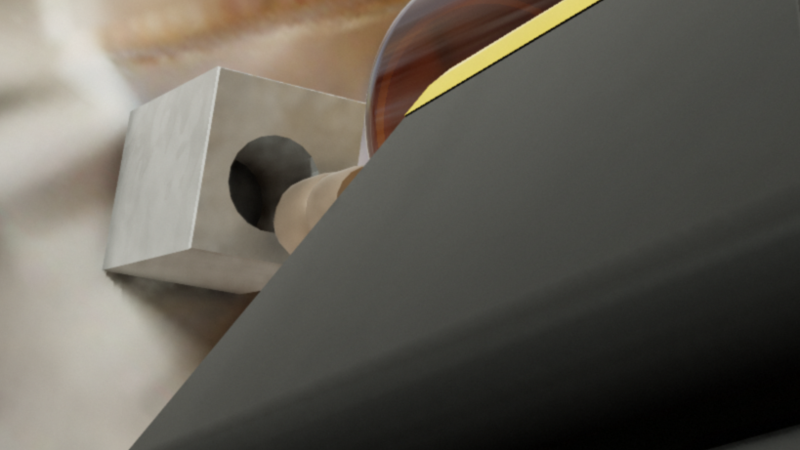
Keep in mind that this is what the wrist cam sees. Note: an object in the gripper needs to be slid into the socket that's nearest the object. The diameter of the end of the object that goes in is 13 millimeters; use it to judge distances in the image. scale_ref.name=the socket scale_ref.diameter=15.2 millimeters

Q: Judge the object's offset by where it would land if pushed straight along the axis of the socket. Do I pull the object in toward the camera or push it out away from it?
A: Pull it in toward the camera, 1.6 mm.
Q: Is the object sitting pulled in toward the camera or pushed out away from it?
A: Pushed out away from the camera, 1.6 mm.
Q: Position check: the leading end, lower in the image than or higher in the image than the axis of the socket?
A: lower
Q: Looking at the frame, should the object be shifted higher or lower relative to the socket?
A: Higher
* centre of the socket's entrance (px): (275, 183)
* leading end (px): (301, 224)
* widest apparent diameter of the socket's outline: 98 px
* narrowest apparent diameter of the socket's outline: 90 px
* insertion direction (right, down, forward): [-0.52, 0.16, 0.84]
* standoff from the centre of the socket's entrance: 0.17 cm
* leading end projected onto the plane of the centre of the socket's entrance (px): (296, 225)
